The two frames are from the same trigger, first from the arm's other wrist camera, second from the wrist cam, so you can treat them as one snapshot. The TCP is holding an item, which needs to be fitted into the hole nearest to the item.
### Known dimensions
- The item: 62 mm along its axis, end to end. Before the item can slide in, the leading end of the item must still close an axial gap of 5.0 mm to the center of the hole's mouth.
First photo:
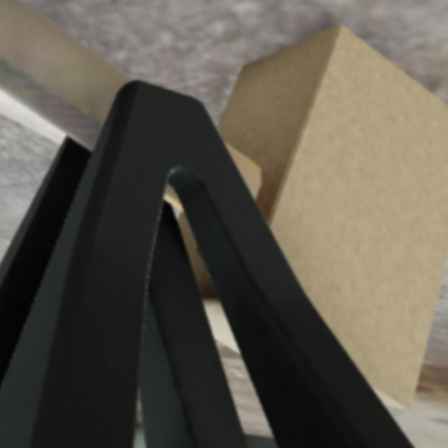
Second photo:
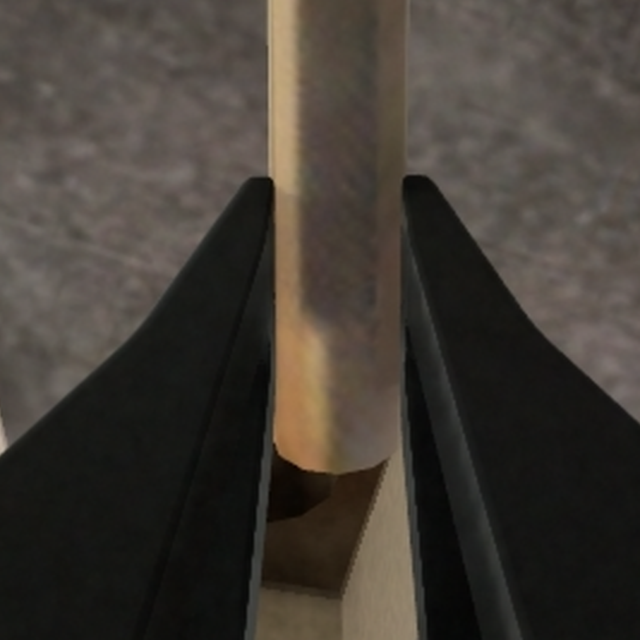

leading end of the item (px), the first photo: (233, 196)
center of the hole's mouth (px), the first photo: (225, 221)
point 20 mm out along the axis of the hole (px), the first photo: (138, 164)
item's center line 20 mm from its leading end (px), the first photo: (141, 134)
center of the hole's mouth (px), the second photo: (262, 474)
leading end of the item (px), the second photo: (337, 434)
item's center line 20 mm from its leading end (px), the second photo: (337, 257)
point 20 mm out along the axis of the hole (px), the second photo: (258, 301)
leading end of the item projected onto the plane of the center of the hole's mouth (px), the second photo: (338, 476)
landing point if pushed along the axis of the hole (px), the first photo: (255, 211)

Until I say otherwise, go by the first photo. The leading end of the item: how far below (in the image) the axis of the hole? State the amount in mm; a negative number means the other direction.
-4.3

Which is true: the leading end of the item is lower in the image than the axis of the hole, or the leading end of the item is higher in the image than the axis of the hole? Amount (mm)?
4.3 mm higher

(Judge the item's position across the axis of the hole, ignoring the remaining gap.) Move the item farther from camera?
Yes

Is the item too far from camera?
No

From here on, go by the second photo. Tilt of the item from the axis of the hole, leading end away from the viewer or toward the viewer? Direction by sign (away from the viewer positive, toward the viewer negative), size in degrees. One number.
0

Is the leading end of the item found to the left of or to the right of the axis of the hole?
right
